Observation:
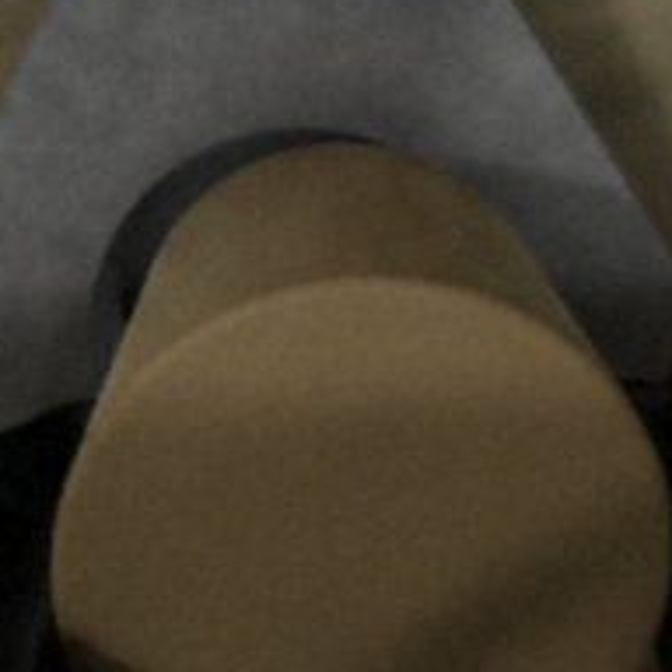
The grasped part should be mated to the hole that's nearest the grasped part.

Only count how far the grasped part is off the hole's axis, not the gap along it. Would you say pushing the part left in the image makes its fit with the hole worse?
No
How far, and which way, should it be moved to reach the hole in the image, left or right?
6.0 mm left
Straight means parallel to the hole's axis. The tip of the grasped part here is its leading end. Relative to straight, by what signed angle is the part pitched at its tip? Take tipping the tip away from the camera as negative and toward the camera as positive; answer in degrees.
+1.5°
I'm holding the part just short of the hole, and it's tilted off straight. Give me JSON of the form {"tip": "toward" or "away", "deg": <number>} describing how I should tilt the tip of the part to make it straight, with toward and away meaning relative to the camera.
{"tip": "away", "deg": 1.5}
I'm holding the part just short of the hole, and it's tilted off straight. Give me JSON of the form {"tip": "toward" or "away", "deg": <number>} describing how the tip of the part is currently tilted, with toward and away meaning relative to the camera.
{"tip": "toward", "deg": 1.5}
